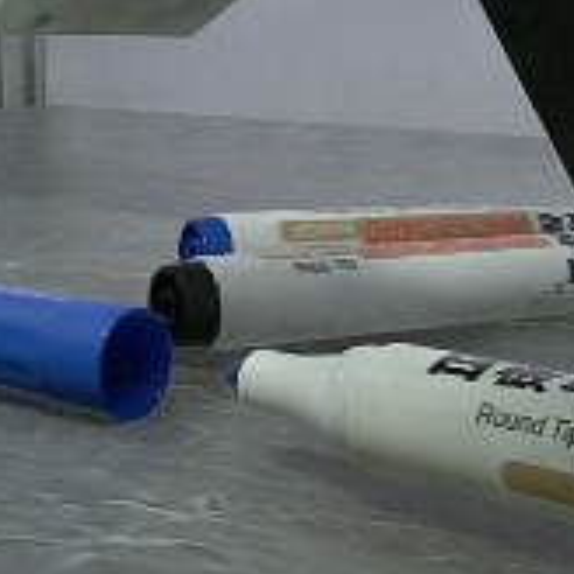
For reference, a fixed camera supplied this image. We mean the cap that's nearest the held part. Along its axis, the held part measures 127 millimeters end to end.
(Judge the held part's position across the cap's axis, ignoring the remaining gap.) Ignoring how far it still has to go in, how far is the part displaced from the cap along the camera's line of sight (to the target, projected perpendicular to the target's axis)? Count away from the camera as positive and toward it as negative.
-4 mm
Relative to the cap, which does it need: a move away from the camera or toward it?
away
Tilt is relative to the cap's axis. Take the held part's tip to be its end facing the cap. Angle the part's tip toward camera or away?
toward
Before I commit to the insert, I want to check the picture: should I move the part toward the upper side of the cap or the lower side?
Move it toward the lower side in the picture.
